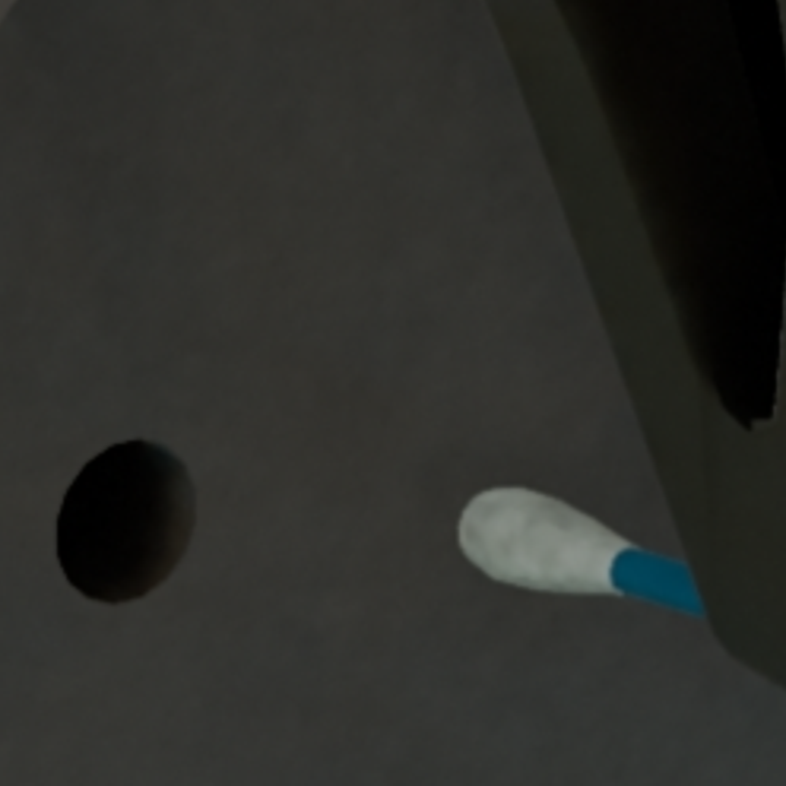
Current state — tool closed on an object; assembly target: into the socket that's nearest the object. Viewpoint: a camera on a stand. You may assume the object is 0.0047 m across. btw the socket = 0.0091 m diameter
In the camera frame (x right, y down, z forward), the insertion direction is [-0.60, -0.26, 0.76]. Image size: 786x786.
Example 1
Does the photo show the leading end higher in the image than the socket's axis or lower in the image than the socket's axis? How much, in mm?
7.4 mm higher
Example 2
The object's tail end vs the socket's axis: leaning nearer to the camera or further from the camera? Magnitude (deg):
9.7° nearer
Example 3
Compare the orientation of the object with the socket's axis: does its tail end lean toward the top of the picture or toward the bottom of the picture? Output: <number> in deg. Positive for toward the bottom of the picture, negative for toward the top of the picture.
-3.2
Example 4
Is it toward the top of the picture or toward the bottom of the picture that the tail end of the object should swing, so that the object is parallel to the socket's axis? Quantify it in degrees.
3.2° down
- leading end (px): x=478, y=524
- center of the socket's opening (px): x=126, y=522
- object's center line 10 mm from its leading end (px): x=581, y=556
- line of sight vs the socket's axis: 39.0°
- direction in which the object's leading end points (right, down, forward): [-0.50, -0.15, 0.85]
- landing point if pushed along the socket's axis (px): x=173, y=390
